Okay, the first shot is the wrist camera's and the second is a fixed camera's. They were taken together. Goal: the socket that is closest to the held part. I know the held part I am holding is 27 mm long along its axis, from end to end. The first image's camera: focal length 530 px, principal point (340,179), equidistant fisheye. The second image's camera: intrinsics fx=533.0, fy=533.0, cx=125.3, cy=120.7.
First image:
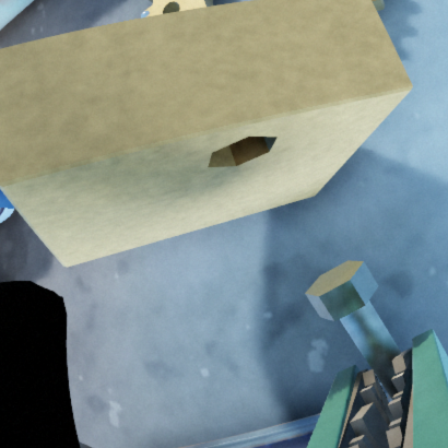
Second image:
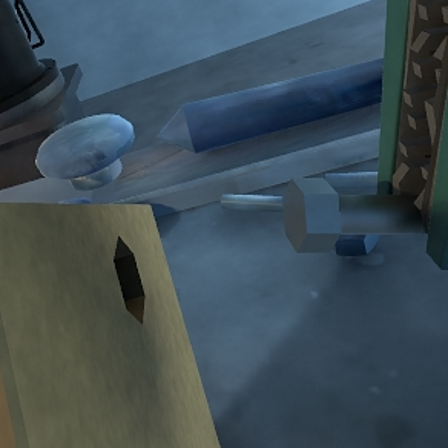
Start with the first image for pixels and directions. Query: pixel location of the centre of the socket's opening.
(242,152)
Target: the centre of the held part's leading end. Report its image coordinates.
(334,277)
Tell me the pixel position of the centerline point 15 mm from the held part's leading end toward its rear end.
(377,347)
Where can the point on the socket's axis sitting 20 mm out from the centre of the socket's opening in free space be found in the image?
(280,260)
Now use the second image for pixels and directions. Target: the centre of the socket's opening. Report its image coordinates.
(130,279)
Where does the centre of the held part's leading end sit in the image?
(294,214)
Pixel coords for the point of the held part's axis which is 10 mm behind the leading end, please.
(358,214)
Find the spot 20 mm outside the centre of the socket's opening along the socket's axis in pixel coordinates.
(262,243)
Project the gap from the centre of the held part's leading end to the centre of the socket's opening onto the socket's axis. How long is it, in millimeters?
26 mm
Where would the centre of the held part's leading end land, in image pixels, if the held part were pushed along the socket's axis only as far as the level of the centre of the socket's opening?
(136,259)
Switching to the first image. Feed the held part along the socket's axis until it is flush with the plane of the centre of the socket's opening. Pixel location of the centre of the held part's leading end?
(281,138)
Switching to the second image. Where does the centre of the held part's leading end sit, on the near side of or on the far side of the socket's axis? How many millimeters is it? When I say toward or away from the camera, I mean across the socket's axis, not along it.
7 mm to the far side
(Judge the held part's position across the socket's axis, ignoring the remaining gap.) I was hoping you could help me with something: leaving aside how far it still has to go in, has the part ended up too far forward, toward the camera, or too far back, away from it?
back
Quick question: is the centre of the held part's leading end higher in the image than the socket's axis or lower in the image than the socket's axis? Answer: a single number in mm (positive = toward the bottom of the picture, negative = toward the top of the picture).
-3
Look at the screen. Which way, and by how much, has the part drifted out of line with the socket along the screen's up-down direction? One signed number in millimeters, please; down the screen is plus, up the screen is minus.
-3 mm
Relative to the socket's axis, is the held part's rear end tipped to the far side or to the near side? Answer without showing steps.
far side
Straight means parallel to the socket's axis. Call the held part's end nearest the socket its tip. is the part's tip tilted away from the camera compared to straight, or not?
no
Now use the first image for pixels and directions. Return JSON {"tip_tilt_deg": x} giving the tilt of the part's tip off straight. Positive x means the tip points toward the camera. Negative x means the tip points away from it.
{"tip_tilt_deg": 20}
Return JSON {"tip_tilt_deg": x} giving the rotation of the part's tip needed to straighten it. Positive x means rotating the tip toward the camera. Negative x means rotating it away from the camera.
{"tip_tilt_deg": -20}
